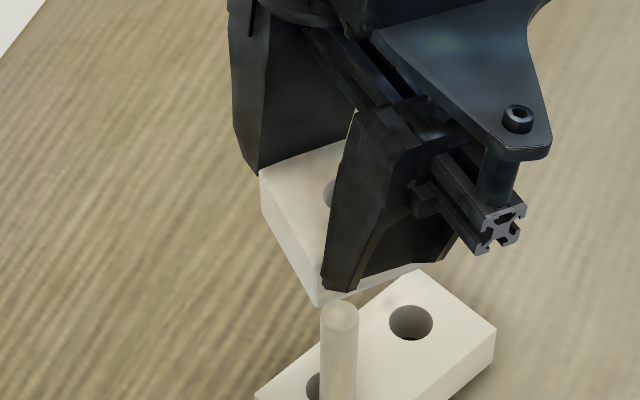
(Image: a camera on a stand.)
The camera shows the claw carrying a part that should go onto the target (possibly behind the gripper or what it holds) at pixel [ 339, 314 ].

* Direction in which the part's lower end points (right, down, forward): [0.03, 0.64, 0.77]
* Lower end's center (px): [348, 237]
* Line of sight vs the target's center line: 37°
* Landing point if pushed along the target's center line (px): [345, 324]

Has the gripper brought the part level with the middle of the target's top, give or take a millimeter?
No

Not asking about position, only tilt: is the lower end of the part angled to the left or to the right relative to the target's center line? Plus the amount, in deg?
Right, 2°

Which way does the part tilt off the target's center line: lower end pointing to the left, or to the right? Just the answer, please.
Right

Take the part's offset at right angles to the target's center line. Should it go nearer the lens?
No

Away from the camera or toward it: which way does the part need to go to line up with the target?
away
